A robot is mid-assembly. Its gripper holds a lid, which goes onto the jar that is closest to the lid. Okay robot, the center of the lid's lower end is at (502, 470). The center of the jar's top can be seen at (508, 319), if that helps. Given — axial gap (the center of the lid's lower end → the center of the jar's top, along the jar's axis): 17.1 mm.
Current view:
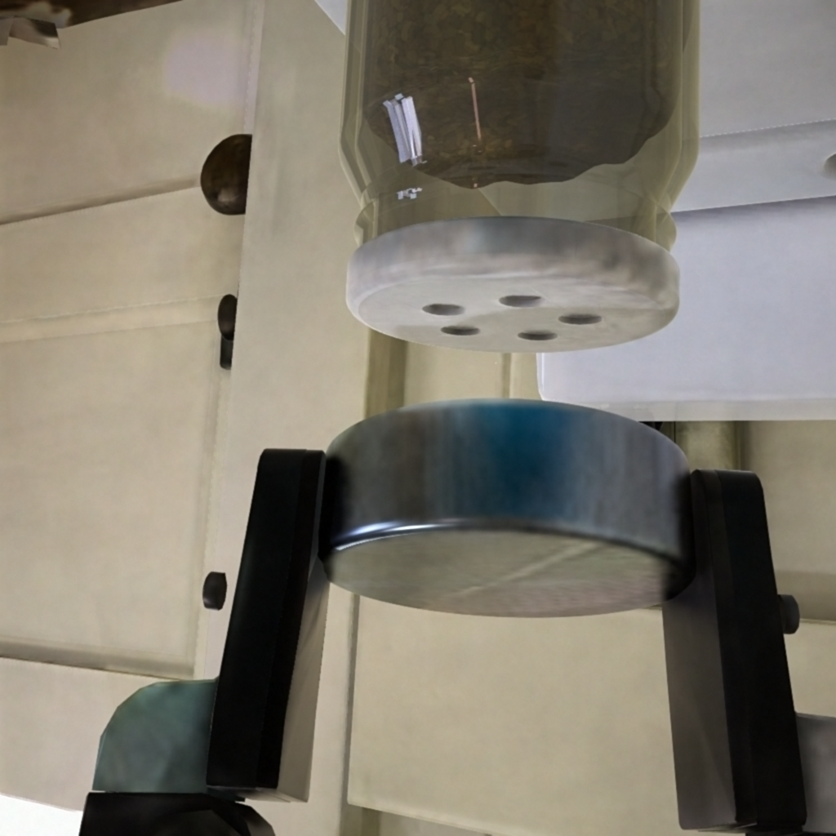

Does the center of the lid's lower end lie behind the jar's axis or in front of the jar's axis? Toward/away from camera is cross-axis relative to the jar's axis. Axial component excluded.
Behind

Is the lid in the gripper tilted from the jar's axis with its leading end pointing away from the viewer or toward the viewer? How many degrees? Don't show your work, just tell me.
15° away

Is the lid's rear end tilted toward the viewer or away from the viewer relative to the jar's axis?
Toward

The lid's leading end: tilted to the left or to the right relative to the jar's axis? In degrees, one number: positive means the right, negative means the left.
-1

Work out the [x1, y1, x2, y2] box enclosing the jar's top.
[345, 269, 678, 355]
